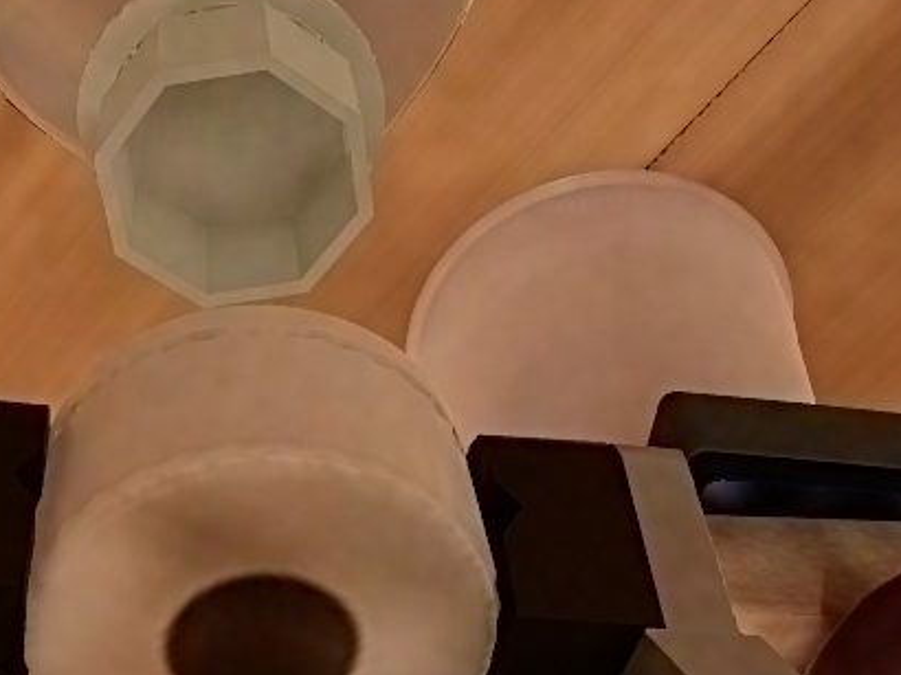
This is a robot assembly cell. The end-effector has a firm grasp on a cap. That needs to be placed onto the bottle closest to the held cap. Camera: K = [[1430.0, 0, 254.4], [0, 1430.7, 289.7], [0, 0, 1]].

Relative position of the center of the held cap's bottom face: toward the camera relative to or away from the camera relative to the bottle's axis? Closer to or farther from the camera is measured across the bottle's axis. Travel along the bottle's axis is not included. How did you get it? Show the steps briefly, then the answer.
Leading end at (253, 481), bottle at (235, 186)
Gap along the axis ≈ 31.9 mm
Pushed straight on, it lands at (241, 271)
Its miss has a component of 85.3 px away from the camera
Scale that way ≈ 9.51 px/mm
Offset = 85.3 / 9.51 = 9.0 mm
=> Away

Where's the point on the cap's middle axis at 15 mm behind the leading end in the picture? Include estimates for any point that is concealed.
(261, 622)

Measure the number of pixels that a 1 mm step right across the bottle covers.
10.9

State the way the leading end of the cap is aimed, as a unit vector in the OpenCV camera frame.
[-0.04, -0.51, 0.86]
